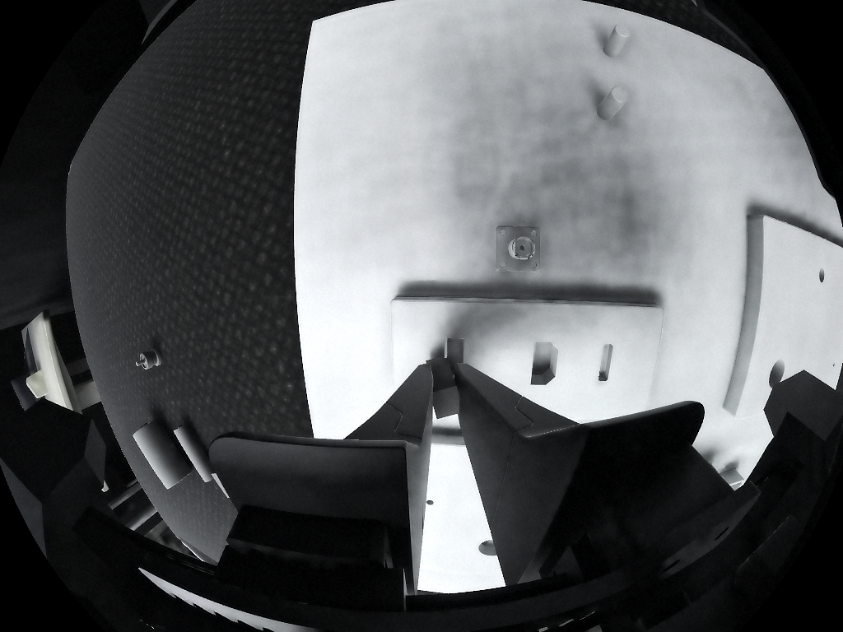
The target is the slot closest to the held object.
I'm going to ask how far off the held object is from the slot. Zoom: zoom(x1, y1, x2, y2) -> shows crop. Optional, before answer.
zoom(390, 310, 510, 430)
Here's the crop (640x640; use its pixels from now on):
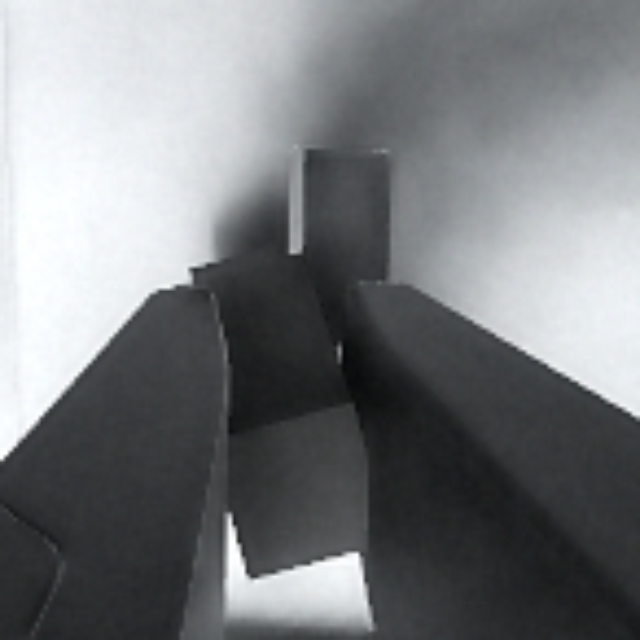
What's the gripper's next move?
Tilt the held object's back end 11 deg left and 9 deg farther from the camera, pivoting on its leading end. Twist it 15 deg clockwise, as seen from its back end. Shift the held object 0.34 cm right and 0.84 cm closer to the camera. Then guide it straight in.
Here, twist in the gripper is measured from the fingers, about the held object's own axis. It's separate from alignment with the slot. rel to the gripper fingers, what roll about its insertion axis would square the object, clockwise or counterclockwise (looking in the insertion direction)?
clockwise
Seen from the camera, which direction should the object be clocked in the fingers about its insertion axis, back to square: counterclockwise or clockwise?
clockwise
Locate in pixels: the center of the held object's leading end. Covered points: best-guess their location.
(260, 371)
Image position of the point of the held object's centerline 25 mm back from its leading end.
(298, 488)
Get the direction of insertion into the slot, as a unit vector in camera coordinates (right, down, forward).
[0.19, -0.19, 0.96]
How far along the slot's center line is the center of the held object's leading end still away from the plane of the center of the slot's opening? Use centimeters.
0.25 cm
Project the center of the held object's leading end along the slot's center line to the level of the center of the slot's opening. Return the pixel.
(264, 358)
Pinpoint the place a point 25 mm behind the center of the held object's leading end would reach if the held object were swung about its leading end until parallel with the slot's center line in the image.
(205, 523)
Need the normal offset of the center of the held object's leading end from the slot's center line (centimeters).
0.90 cm
